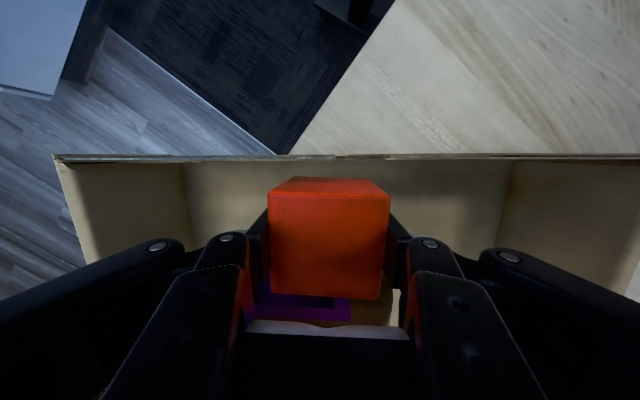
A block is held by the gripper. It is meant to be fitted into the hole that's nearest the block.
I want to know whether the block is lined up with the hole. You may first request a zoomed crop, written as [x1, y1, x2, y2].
[140, 50, 490, 400]
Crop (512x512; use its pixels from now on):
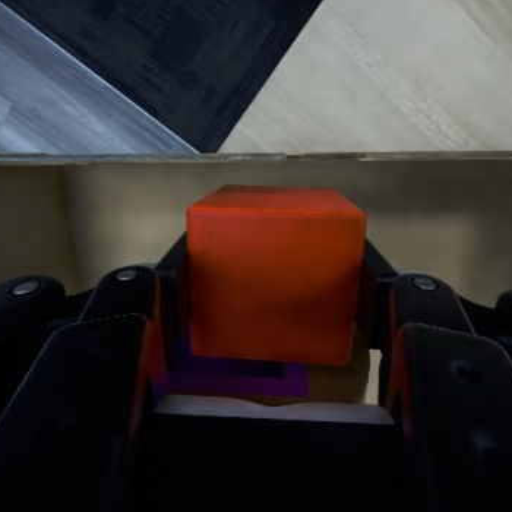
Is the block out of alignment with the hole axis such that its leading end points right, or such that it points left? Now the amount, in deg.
0°
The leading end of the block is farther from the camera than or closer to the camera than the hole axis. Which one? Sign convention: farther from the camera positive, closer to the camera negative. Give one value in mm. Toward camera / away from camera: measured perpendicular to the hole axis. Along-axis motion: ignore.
0.2
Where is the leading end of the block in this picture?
[271, 316]
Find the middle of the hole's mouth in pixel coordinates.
[218, 319]
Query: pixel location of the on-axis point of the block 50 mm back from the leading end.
[276, 196]
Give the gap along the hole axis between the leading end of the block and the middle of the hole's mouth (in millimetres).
1.3 mm
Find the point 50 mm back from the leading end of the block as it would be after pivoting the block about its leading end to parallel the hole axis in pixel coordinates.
[276, 196]
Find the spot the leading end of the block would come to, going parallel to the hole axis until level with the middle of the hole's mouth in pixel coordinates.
[271, 318]
